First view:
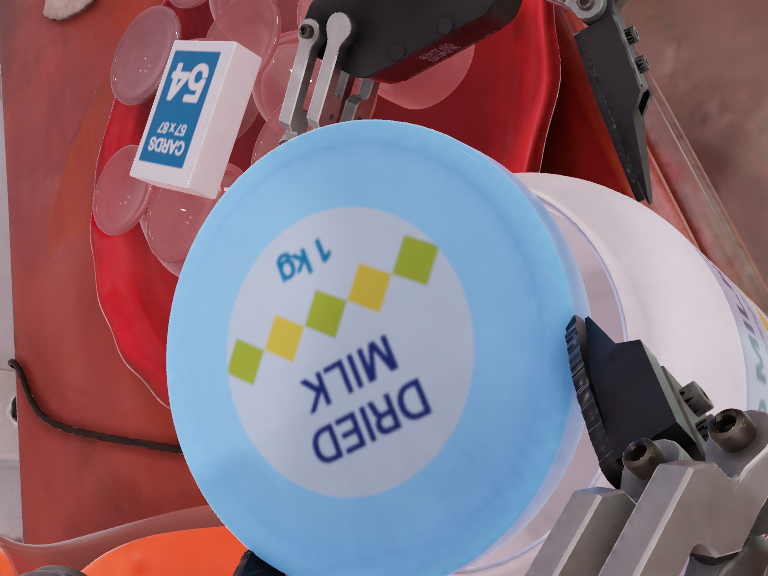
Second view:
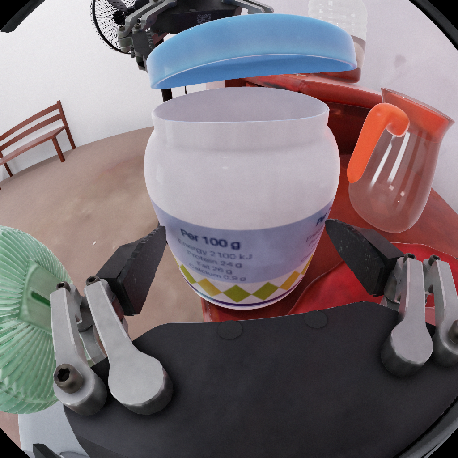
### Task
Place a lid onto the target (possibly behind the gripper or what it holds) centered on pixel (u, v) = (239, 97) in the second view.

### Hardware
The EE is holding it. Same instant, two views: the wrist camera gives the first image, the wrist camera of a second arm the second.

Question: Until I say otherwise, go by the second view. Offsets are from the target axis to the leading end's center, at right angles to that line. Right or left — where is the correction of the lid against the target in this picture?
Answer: Left
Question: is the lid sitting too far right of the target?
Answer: yes
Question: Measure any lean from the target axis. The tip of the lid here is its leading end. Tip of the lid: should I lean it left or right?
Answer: Left.
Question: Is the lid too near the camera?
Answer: Yes
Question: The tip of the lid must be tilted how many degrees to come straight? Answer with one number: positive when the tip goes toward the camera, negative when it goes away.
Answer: -9.2°
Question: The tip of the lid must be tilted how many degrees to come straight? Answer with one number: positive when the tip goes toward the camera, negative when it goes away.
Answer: -9.2°
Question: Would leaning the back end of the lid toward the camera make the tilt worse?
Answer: No
